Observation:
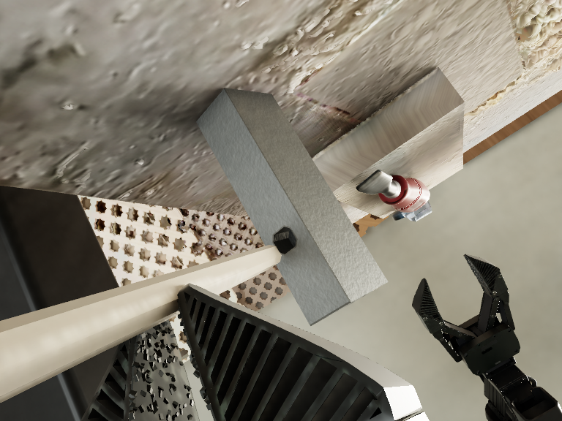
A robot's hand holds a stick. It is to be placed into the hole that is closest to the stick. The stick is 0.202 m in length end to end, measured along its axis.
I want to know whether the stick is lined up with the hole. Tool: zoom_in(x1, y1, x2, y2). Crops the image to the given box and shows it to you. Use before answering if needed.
zoom_in(210, 180, 340, 310)
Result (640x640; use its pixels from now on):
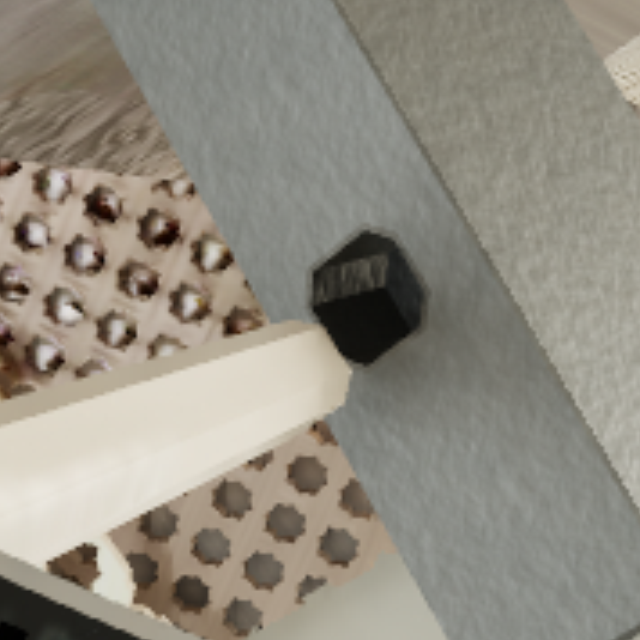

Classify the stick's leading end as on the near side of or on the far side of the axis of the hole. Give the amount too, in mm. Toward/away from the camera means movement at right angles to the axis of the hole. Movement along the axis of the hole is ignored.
near side, 0.3 mm

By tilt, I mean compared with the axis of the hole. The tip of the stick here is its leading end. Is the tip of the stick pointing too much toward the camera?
No

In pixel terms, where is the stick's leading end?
(288, 380)

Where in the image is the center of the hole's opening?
(365, 298)

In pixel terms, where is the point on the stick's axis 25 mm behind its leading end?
(211, 410)

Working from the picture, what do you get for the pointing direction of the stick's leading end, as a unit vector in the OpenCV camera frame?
[0.21, 0.01, 0.98]

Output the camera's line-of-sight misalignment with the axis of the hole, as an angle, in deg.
38 deg

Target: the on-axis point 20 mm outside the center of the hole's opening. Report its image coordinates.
(224, 337)

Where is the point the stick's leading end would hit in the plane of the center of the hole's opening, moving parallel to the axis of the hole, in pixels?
(384, 351)

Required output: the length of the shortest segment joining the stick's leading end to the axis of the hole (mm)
5.1 mm
